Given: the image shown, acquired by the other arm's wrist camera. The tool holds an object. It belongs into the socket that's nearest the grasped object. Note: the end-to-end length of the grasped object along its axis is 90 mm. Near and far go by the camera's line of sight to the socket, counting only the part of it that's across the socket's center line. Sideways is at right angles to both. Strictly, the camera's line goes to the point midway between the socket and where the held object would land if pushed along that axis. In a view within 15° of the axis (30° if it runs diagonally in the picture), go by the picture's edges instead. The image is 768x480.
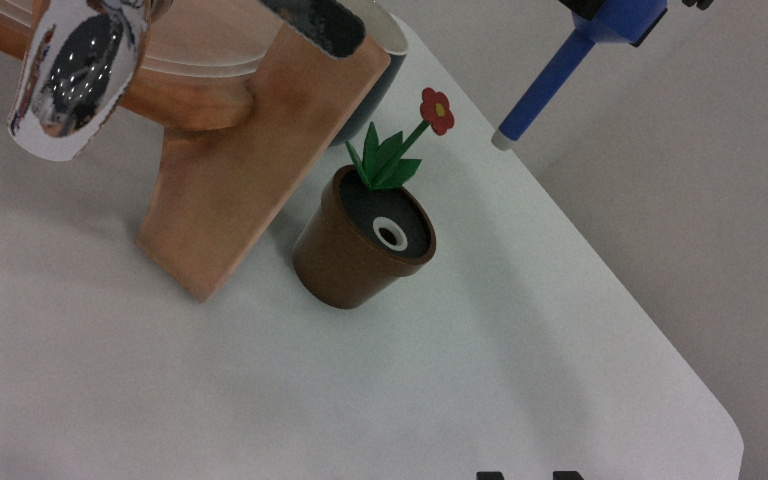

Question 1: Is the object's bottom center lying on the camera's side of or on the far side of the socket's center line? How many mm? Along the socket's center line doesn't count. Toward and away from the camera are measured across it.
7.4 mm to the far side

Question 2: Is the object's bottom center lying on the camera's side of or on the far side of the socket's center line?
Far side

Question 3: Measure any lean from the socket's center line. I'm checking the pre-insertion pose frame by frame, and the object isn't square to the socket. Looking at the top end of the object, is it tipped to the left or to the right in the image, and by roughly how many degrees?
To the left, about 7°

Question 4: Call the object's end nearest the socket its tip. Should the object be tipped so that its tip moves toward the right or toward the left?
Its tip should move toward the left.
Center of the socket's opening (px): (390, 233)
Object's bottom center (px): (498, 145)
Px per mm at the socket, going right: 1.9
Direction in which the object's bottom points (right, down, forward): [-0.49, 0.67, 0.55]
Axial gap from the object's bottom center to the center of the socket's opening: 70.3 mm
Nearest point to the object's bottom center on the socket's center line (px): (483, 138)
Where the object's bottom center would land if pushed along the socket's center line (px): (405, 237)
